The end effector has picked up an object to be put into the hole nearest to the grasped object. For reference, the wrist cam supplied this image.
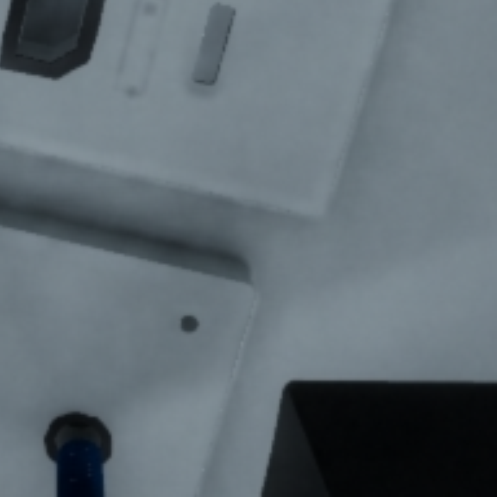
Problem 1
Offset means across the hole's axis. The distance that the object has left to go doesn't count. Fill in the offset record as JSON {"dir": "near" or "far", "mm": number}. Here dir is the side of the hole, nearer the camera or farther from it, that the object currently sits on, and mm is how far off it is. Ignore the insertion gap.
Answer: {"dir": "near", "mm": 2.0}
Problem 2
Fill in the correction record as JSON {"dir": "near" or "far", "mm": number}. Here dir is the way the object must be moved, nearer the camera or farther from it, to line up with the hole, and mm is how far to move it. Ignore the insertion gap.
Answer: {"dir": "far", "mm": 2.0}
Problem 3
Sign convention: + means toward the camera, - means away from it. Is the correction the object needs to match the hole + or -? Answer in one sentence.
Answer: The correction is -.
